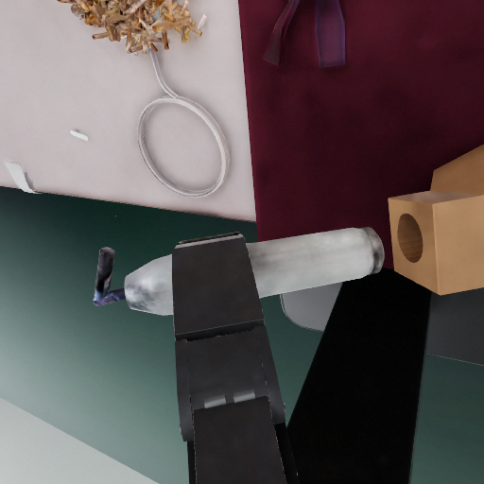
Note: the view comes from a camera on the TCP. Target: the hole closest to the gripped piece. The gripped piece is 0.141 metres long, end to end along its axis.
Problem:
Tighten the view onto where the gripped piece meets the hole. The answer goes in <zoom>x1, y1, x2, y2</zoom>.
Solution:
<zoom>194, 80, 484, 370</zoom>
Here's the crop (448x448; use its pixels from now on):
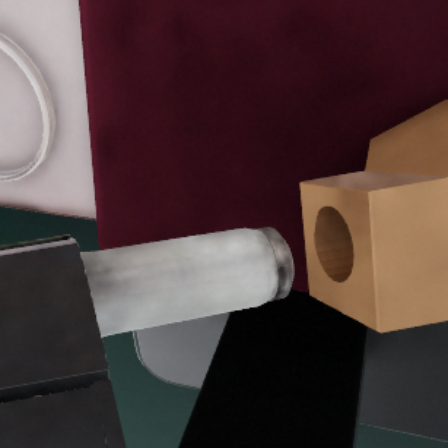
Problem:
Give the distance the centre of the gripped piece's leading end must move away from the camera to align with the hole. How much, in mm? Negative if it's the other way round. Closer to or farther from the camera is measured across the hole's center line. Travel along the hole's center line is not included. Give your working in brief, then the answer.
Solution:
Leading end at (282, 261), hole at (332, 244)
Gap along the axis ≈ 20.9 mm
Pushed straight in, it lands at (345, 250)
Its miss has a component of 11.5 px toward the camera
Scale that way ≈ 1.49 px/mm
Offset = 11.5 / 1.49 = 7.7 mm
So: 7.7
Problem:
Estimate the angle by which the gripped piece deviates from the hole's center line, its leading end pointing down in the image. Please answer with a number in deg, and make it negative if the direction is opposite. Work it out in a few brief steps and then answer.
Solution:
Leading end at (282, 261)
50 mm back along its center line: (130, 288)
If it were straight, that would be at (129, 288)
The difference has a component of 0.2 px up in the image
At about 3.17 px/mm, that's 0.2 / 3.17 = 0.1 mm
Its back end leans asin(0.1 / 50) = 0° that way
So: 0
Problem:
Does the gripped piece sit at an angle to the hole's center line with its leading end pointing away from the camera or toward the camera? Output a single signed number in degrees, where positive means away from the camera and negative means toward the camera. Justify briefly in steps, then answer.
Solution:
If it were straight, the gripped piece would be seen about 68° from end-on
It's seen about 68° from end-on
Its back end leans 68 - 68 = 0°
So: 0
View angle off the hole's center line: 64°
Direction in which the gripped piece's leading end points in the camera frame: [0.98, -0.17, 0.05]
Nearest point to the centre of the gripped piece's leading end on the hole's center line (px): (272, 254)
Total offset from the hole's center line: 8.1 mm
